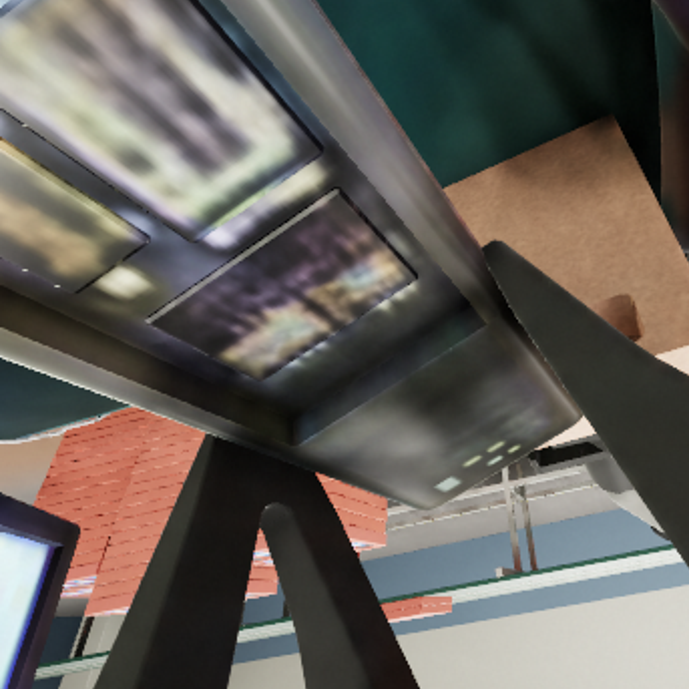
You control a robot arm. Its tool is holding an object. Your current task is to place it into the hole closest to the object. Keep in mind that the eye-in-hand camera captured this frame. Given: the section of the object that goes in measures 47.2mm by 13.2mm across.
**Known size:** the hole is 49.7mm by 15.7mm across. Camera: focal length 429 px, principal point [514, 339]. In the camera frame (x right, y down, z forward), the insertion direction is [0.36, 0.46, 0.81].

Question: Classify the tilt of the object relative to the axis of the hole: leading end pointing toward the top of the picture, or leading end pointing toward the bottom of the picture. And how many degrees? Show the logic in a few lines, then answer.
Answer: Leading end at [500, 447]
50 mm back along its center line: [368, 347]
If it were straight, that would be at [375, 362]
The difference has a component of 18.7 px toward the top of the picture
At about 5.76 px/mm, that's 18.7 / 5.76 = 3.2 mm
Its back end leans asin(3.2 / 50) = 4° that way, so its leading end points toward the bottom of the picture
So: Down, 4°
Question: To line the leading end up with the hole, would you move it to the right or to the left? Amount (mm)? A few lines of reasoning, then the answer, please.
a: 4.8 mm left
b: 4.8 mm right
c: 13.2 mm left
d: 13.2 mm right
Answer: Leading end at [500, 447], hole at [551, 342]
Gap along the axis ≈ 3.9 mm
Pushed straight in, it lands at [506, 451]
Its miss has a component of 47.1 px to the left
Scale that way ≈ 3.57 px/mm
Offset = 47.1 / 3.57 = 13.2 mm
So: d
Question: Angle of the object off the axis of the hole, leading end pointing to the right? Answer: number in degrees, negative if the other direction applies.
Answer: +2
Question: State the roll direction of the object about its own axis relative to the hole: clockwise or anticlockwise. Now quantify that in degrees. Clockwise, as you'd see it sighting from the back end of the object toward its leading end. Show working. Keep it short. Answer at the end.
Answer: Across its leading end, its midline runs from [426, 492] to [576, 401]
Matched to the hole, that would run from [424, 470] to [584, 422]
So it's rolled about 16° anticlockwise
So: Anticlockwise, 16°
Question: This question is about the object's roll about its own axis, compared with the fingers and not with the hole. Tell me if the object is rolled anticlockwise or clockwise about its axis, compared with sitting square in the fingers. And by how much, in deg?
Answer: 0°
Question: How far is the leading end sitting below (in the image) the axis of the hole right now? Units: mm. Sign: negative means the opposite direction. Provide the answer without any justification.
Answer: +29.3
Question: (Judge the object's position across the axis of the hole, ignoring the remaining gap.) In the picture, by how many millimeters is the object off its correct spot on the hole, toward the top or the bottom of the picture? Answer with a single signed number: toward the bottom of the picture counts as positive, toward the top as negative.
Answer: +29.3 mm
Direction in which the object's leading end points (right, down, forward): [0.39, 0.51, 0.76]
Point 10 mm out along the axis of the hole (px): [540, 324]
